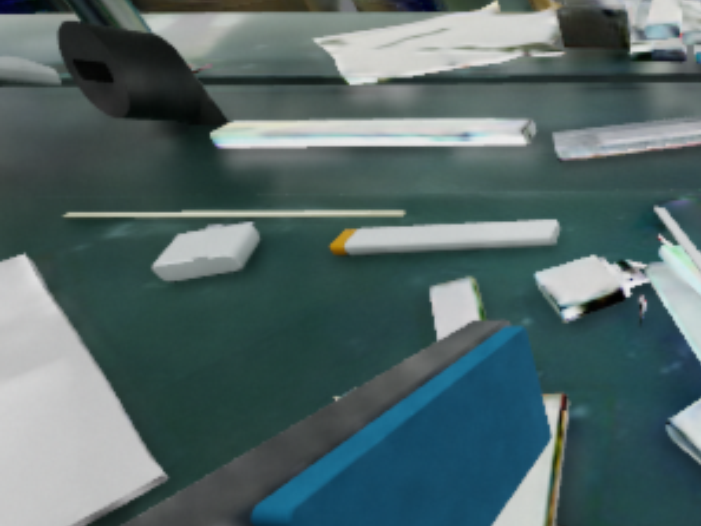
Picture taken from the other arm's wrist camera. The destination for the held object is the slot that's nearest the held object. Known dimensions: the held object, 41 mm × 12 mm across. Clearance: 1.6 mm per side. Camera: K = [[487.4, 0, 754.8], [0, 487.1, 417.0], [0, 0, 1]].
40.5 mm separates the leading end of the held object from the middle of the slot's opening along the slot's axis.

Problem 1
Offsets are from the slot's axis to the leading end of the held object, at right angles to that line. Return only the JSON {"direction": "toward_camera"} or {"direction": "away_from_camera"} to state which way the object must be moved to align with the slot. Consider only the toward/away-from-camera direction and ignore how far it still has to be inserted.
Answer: {"direction": "away_from_camera"}

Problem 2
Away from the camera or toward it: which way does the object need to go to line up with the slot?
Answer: away

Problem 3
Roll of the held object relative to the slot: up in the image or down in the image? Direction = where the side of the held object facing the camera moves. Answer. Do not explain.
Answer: down

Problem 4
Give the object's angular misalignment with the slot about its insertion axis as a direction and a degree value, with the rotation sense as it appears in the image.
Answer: clockwise 8.5 deg

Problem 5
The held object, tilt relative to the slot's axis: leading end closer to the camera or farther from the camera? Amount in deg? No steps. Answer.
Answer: 1.2° farther

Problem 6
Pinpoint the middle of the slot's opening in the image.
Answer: (93, 71)

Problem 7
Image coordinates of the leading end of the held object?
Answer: (40, 72)

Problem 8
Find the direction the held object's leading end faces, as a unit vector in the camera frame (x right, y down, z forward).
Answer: [0.26, -0.44, 0.86]

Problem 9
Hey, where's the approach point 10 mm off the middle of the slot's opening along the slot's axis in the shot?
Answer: (76, 69)

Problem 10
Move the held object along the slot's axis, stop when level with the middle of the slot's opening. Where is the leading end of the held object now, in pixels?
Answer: (110, 78)

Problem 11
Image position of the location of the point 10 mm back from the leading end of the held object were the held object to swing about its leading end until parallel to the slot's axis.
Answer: (20, 70)

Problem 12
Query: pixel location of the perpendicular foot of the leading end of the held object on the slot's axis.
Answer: (21, 63)
